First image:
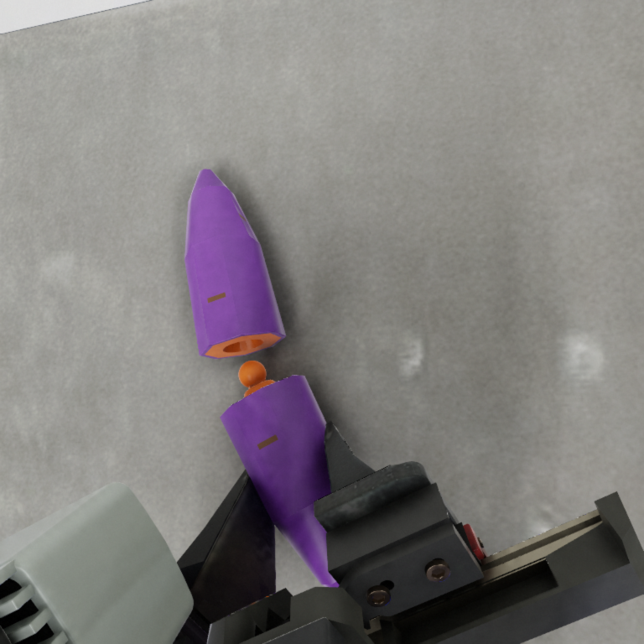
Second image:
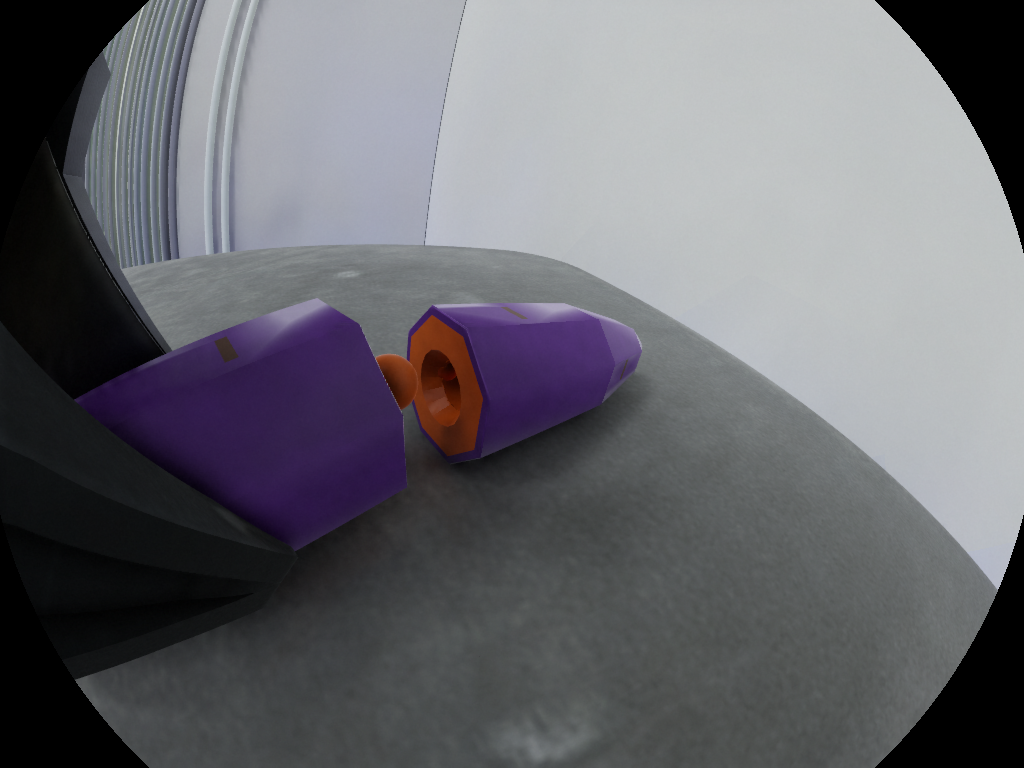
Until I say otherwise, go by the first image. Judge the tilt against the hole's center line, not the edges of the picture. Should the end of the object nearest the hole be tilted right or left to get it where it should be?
right
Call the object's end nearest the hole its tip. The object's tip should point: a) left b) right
b
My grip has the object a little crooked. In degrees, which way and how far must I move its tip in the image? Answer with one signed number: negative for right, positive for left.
-13°
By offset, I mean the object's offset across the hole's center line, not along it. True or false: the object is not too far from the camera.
True
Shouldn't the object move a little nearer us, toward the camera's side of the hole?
No
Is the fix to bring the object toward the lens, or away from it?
Away from the lens, 7.3 mm.
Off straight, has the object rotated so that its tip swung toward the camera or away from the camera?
Away from the camera
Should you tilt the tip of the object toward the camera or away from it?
toward
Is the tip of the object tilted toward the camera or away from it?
away
